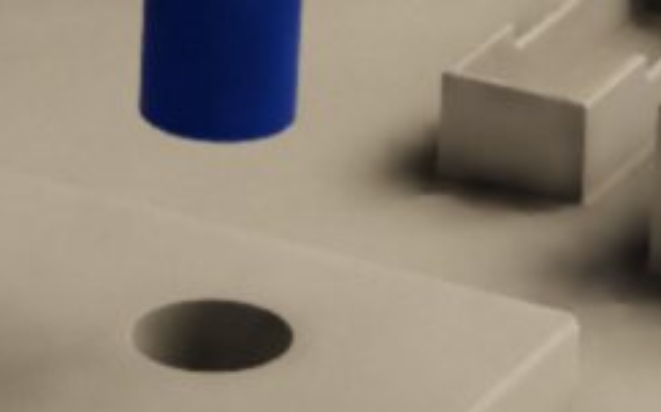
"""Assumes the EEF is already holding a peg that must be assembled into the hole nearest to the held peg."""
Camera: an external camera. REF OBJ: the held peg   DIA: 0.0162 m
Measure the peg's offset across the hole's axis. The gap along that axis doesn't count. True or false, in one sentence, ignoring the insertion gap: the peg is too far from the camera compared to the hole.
True, it is too far from the camera.

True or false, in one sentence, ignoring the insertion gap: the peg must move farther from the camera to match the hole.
False, it must not move farther from the camera.

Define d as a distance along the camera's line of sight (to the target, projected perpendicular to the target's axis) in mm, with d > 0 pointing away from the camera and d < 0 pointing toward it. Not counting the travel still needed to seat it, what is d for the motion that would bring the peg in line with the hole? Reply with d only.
-2.6

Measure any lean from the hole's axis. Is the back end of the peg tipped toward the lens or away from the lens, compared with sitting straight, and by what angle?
Away from the lens, 3.8°
